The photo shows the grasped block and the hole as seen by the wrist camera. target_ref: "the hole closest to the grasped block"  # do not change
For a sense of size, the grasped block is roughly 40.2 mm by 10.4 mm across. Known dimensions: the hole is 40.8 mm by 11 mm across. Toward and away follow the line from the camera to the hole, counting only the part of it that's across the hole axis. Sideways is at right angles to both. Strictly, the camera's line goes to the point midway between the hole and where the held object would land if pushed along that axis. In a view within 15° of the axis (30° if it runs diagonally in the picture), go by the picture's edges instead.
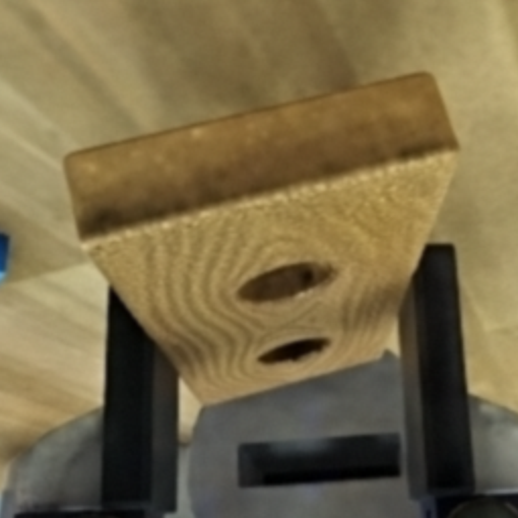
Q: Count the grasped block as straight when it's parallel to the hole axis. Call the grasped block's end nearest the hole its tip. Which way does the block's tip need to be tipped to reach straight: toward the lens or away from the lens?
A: Toward the lens, by 7°.
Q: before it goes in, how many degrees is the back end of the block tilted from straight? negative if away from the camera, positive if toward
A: +7°
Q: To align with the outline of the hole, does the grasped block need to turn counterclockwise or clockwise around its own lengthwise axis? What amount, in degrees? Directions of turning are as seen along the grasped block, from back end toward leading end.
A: Clockwise, 13°
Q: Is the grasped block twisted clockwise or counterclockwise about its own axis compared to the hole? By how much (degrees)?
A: Counterclockwise, 13°
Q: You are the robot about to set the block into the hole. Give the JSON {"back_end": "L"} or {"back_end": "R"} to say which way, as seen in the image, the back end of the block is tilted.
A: {"back_end": "R"}
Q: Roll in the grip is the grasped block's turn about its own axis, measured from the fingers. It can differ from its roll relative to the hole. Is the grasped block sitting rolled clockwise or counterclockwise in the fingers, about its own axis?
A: Counterclockwise
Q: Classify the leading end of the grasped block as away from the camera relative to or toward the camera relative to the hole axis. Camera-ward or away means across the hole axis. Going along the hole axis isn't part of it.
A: Away
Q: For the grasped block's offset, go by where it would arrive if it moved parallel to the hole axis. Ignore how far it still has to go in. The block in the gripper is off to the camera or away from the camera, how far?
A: Away from the camera, 16 mm.
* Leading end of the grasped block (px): (287,360)
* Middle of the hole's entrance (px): (320,460)
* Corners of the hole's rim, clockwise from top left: (237,444), (401,431), (405,476), (238,488)
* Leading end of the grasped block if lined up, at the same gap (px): (307,430)
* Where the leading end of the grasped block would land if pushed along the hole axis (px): (302,399)
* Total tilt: 8°
